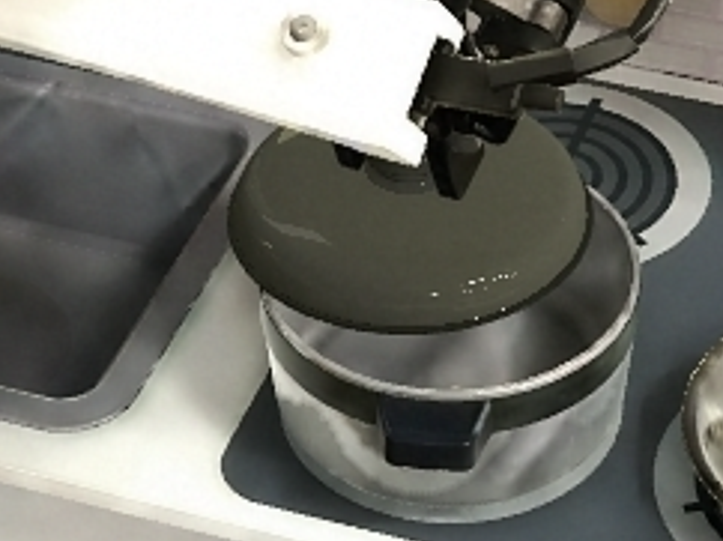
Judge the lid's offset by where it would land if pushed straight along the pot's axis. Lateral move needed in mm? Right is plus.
13 mm
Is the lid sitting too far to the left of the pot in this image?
Yes
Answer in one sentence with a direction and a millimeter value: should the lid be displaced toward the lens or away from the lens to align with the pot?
It should be displaced 21 mm toward the lens.
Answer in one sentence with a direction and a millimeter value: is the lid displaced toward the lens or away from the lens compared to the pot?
It is displaced 21 mm away from the lens.
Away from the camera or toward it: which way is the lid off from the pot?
away
